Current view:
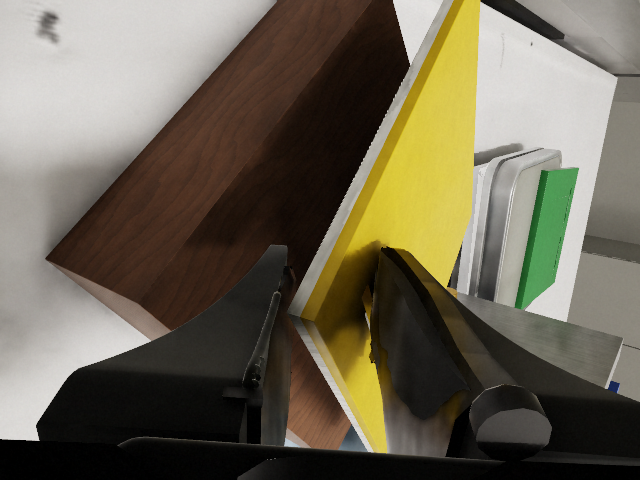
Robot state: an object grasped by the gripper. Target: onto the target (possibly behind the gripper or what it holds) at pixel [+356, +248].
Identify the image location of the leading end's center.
(410, 239)

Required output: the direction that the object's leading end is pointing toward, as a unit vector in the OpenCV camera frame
[-0.89, -0.22, 0.40]

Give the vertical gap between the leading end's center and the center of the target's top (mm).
23 mm

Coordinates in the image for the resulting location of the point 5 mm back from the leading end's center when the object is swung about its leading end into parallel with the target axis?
(424, 243)

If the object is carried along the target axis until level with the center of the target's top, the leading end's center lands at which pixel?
(353, 226)

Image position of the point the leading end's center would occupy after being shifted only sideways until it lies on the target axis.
(412, 263)

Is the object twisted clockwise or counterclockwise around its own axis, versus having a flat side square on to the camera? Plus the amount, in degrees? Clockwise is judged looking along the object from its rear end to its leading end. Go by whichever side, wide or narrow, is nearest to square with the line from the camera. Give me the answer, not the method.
clockwise, 32°

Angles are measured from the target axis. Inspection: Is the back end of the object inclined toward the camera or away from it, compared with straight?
The back end is inclined 11° away from the camera.

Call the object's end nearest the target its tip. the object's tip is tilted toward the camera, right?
yes

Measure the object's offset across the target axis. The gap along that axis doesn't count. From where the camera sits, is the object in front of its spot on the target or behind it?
in front

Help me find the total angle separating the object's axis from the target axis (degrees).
11°
